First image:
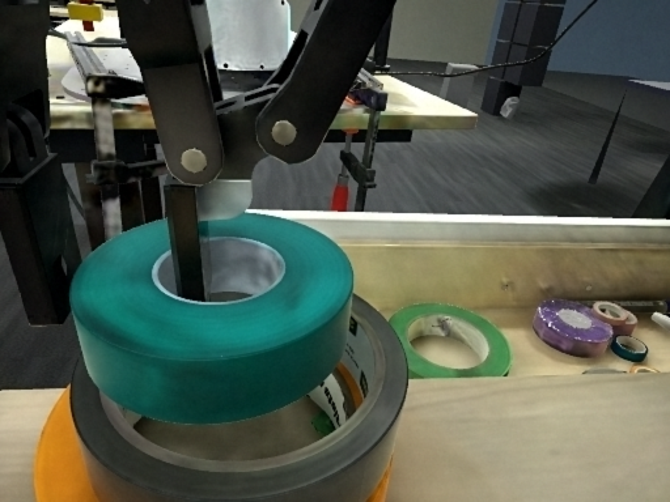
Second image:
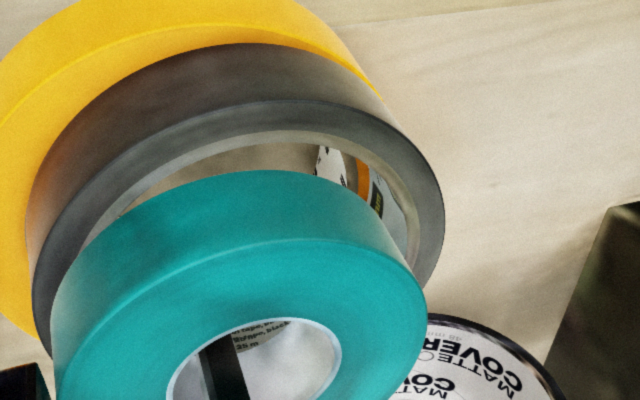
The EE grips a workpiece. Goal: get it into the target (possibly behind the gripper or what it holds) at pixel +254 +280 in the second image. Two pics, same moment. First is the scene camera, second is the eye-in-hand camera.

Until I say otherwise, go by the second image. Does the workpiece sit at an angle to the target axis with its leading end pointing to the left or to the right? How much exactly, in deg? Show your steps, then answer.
Leading end at [232, 305]
10 mm back along its center line: [244, 341]
If it were straight, that would be at [244, 341]
The difference has a component of 0.6 px to the left
At about 5.0 px/mm, that's 0.6 / 5.0 = 0.1 mm
Its back end leans asin(0.1 / 10) = 1° that way, so its leading end points to the right
=> 1° right

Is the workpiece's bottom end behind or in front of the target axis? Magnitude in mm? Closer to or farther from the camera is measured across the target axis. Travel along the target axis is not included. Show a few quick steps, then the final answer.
The second image: leading end at [232, 305], target at [254, 280]
The first image: leading end at [223, 324], target at [248, 349]
Let g be the gap along the axis, d the offset away from the second image's camera, and s the offset to the right in the second image
s ≈ -6.4 mm
In the second image it looks 3.1 mm out along the axis: 0.75 g + 0.66 d + 0.02 s = 3.1
In the first image it looks 7.7 mm out along the axis: 0.75 g - 0.65 d + 0.12 s = 7.7
Solving: g = 7.8 mm, d = -4.0 mm
=> 4.0 mm in front

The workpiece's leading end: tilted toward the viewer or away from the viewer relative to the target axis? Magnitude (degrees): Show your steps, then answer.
If it were straight, the workpiece would be seen about 50° from end-on
It's seen about 50° from end-on
Its back end leans 50 - 50 = 0°
=> 0°
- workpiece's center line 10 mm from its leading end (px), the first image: [222, 296]
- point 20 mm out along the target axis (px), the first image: [248, 294]
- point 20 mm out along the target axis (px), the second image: [281, 348]
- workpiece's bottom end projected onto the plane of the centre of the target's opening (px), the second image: [223, 279]
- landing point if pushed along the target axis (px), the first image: [224, 344]

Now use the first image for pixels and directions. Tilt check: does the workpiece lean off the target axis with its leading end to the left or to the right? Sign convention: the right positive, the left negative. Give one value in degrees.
1

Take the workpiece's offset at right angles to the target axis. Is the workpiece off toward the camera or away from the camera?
away from the camera

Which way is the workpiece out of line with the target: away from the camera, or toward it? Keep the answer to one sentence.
It is out of line away from the camera.
